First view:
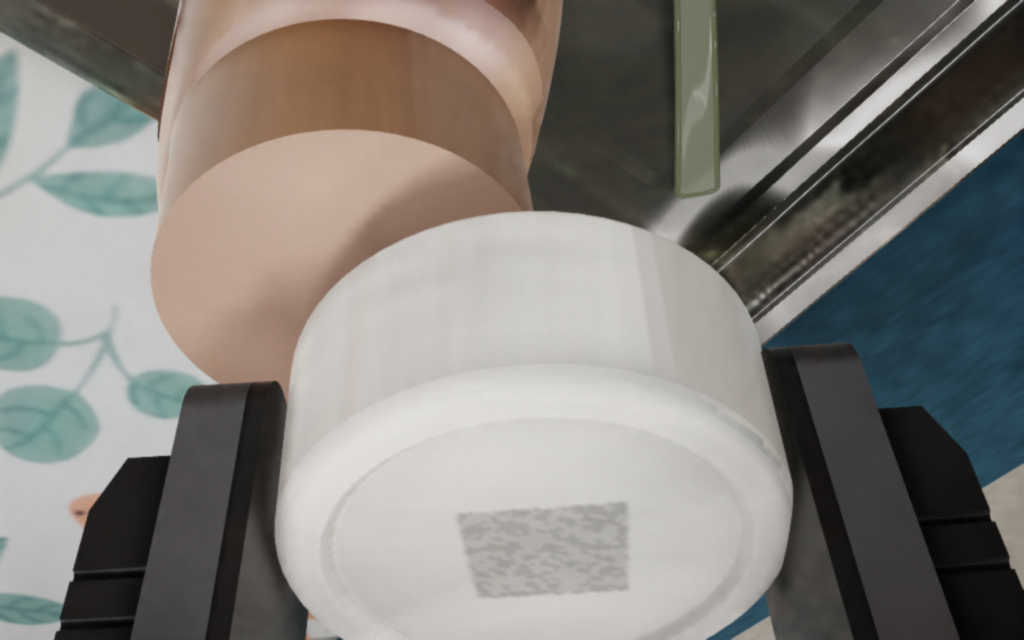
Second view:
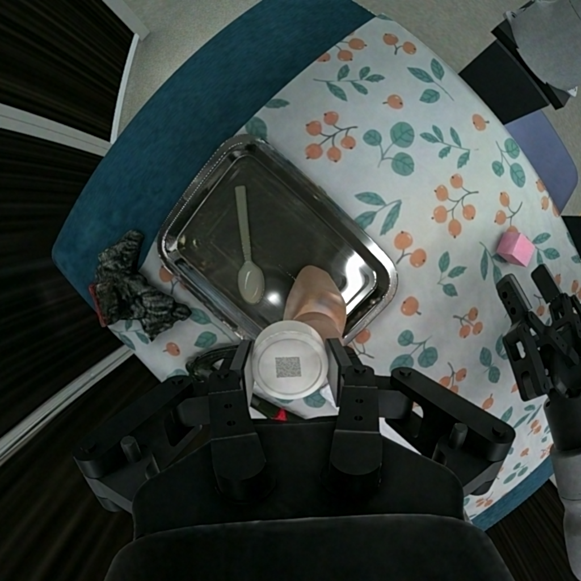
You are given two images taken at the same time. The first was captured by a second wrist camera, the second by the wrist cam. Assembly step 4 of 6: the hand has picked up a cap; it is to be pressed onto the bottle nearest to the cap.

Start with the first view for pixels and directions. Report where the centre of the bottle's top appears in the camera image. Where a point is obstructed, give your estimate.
x=351, y=291
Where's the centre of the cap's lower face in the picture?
x=527, y=390
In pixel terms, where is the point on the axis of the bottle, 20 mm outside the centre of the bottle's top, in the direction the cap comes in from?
x=351, y=455
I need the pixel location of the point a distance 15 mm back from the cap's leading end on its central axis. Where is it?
x=535, y=528
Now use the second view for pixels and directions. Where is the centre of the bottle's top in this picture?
x=314, y=348
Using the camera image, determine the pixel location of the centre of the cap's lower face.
x=288, y=354
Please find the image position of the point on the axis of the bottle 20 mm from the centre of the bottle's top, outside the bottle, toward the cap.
x=316, y=362
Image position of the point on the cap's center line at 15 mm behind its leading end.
x=289, y=365
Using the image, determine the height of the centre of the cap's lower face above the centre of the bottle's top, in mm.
13 mm
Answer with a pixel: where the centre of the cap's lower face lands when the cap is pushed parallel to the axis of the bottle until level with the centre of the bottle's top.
x=289, y=345
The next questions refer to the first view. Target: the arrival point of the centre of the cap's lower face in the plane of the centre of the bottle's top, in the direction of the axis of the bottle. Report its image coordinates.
x=512, y=291
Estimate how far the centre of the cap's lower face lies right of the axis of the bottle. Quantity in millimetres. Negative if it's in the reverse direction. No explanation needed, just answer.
+15
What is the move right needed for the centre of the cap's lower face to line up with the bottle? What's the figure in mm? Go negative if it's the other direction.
-15
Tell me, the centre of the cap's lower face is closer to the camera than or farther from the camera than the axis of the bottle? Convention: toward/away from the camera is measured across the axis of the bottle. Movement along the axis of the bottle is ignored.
farther
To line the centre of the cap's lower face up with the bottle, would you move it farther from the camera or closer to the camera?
closer
